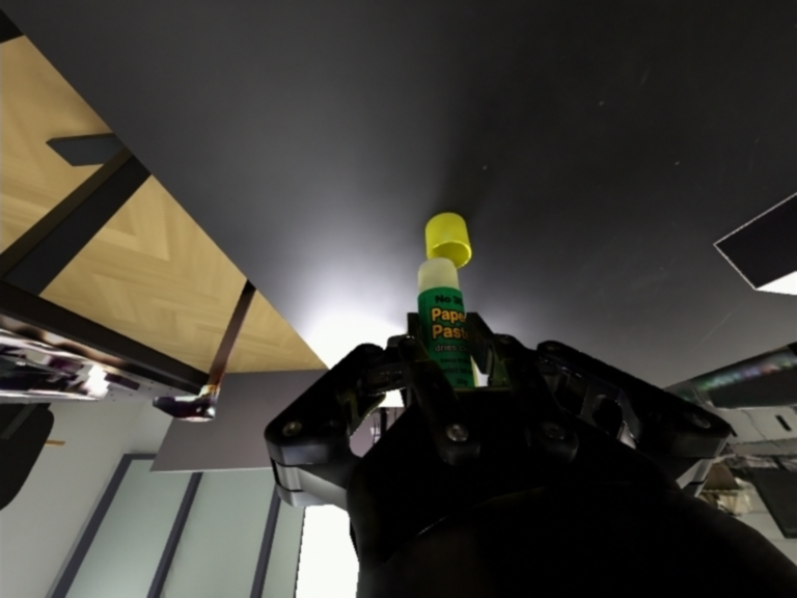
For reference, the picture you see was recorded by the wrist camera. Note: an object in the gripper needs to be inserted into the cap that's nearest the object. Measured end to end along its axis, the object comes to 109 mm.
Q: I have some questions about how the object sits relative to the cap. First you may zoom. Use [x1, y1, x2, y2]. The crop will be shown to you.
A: [350, 210, 540, 400]
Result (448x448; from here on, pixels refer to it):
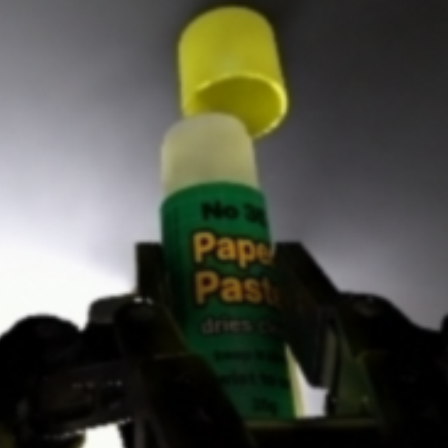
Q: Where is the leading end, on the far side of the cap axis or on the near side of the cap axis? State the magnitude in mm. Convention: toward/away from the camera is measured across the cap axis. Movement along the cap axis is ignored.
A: 6 mm to the far side
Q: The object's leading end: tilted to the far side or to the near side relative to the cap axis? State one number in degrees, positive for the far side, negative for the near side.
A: -7
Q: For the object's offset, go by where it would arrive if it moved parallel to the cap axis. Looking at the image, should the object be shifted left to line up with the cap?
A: No
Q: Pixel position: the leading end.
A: (204, 135)
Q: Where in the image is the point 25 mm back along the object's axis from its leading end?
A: (212, 208)
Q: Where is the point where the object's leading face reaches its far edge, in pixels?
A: (208, 156)
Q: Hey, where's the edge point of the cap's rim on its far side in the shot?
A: (236, 140)
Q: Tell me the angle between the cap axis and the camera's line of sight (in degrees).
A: 48
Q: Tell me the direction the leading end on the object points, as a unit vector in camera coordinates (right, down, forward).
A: [-0.02, -0.89, 0.45]
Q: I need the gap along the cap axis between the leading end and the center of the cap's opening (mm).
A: 3
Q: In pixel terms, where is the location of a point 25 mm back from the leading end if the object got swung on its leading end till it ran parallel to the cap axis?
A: (211, 203)
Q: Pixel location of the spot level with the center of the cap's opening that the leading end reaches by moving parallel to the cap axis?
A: (204, 127)
